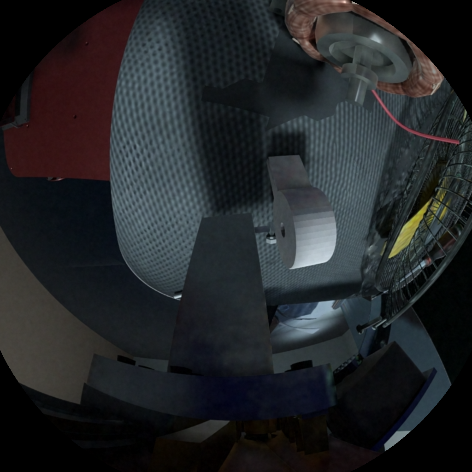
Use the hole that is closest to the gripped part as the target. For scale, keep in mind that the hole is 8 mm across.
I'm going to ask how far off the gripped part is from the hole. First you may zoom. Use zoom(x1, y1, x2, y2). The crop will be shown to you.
zoom(220, 180, 320, 280)
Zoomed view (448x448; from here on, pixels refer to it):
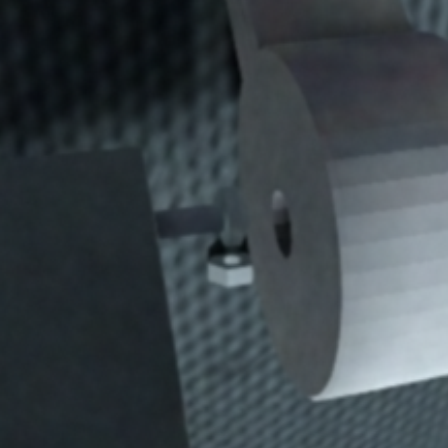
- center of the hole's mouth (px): [281, 224]
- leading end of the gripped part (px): [245, 214]
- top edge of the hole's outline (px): [276, 189]
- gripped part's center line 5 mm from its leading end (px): [201, 219]
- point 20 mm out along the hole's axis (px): [109, 250]
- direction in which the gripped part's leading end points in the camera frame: [0.99, -0.12, -0.01]
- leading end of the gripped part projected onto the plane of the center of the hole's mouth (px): [286, 208]
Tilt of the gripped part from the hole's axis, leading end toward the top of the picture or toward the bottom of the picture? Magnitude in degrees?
down, 1°
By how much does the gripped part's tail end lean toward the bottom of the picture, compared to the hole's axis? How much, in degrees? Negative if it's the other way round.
-1
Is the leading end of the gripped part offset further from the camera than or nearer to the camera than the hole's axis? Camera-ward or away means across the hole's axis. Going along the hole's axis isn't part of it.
nearer
